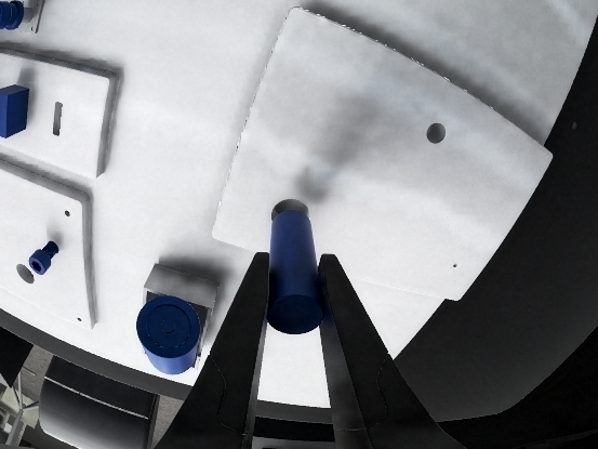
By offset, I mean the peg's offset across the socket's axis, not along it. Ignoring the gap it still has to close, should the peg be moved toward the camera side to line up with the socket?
No
